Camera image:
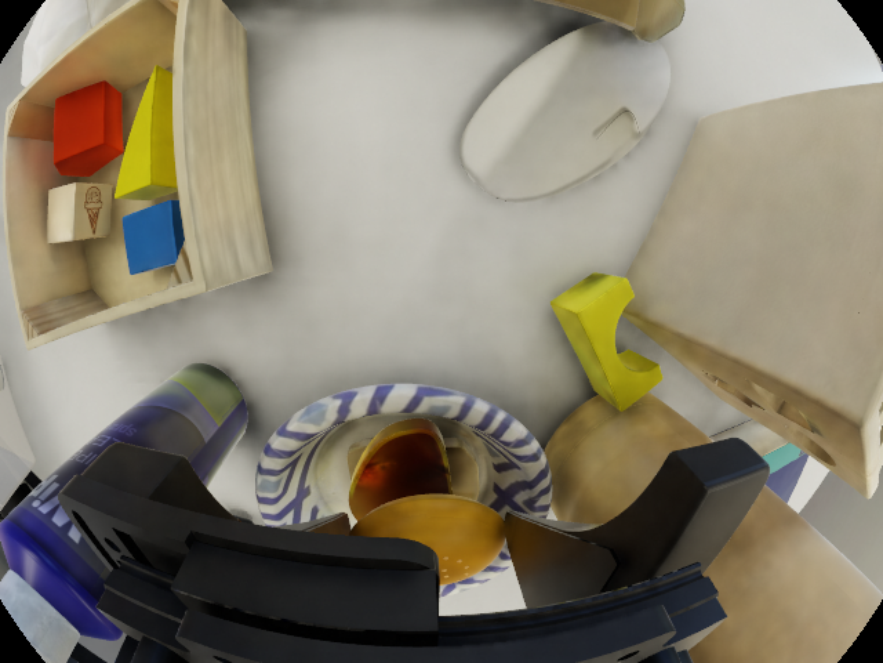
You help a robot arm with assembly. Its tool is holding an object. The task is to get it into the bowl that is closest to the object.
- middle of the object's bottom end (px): (425, 535)
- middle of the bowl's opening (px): (404, 525)
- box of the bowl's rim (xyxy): [272, 412, 533, 593]
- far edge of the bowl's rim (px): (410, 594)
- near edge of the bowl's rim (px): (396, 410)
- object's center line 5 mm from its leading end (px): (426, 543)
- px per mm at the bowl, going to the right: 2.1
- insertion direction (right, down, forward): [-0.10, -0.27, 0.96]
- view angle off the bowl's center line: 47°
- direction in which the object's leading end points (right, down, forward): [-0.11, -0.43, 0.90]
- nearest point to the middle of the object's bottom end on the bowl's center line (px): (404, 537)
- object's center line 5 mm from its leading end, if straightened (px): (426, 542)
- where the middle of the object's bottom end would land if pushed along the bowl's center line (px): (424, 523)

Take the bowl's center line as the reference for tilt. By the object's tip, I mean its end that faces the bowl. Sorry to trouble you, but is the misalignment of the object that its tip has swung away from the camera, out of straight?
No

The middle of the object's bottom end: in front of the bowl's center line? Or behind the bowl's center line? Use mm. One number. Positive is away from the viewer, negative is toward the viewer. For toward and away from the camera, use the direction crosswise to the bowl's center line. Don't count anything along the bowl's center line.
-0.9

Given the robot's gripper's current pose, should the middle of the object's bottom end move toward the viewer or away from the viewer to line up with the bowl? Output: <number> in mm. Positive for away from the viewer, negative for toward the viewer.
+0.9
